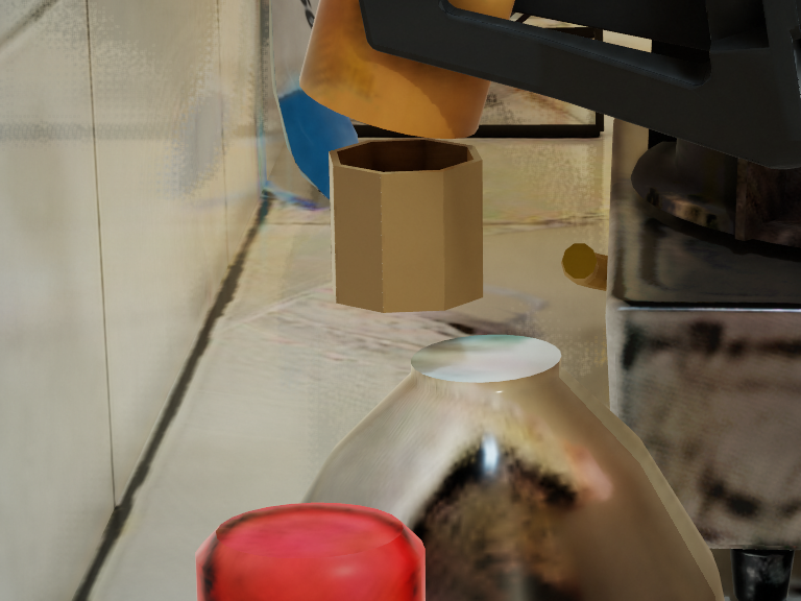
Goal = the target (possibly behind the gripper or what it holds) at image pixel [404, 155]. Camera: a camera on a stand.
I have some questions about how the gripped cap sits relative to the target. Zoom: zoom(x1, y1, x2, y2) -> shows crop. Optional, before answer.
zoom(180, 0, 550, 370)
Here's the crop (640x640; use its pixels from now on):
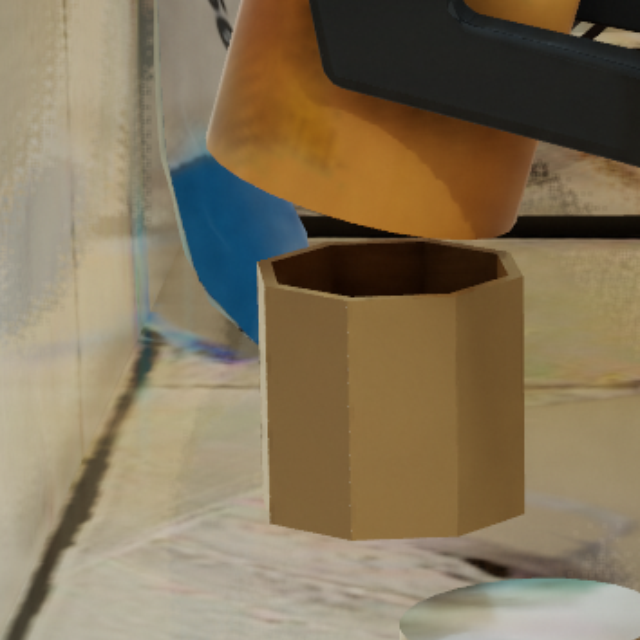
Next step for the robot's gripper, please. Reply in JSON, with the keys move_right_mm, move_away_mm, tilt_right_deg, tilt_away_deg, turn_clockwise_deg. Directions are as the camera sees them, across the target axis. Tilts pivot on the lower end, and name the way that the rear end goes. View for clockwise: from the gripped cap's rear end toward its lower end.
{"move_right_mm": 2.8, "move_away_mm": -8.3, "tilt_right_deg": -16, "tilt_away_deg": 4, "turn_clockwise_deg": 0}
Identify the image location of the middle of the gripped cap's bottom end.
[361, 179]
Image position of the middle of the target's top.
[388, 268]
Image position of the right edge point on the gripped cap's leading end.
[517, 220]
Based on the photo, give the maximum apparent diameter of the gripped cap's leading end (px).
322
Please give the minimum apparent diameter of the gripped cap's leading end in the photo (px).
85
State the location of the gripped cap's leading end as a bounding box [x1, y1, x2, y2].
[205, 122, 515, 240]
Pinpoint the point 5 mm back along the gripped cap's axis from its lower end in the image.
[373, 135]
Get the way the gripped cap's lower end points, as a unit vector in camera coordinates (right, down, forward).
[-0.26, 0.90, 0.34]
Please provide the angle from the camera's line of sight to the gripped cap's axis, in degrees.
75
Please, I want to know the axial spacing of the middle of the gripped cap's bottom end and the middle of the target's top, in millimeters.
7.6
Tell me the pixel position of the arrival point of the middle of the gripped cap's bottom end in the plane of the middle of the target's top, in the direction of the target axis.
[362, 250]
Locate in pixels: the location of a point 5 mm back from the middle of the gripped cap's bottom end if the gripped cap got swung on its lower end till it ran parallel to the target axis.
[360, 133]
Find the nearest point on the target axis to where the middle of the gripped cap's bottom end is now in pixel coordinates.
[387, 196]
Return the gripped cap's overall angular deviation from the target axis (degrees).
17
